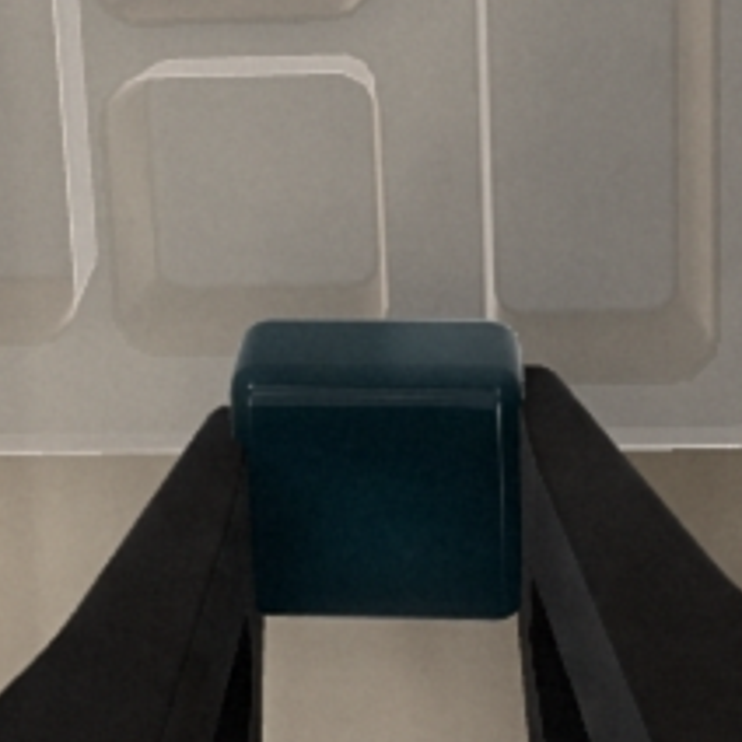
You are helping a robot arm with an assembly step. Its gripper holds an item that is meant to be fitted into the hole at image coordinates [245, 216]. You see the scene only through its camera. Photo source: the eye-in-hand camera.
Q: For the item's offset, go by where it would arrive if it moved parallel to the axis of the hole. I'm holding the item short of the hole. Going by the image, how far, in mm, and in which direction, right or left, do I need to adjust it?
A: 14.1 mm, left

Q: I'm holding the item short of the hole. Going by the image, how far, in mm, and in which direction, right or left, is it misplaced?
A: 14.1 mm, right

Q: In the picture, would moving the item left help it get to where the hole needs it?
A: Yes

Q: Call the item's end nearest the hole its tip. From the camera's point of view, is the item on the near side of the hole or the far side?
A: The far side.

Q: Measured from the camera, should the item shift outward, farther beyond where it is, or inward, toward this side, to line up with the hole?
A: Inward

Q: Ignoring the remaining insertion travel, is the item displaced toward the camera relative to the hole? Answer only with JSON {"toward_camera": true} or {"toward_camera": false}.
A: {"toward_camera": false}

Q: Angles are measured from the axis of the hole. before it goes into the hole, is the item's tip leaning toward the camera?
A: yes

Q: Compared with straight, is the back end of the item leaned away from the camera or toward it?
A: Away from the camera

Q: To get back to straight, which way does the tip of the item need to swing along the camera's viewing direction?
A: Away from the camera
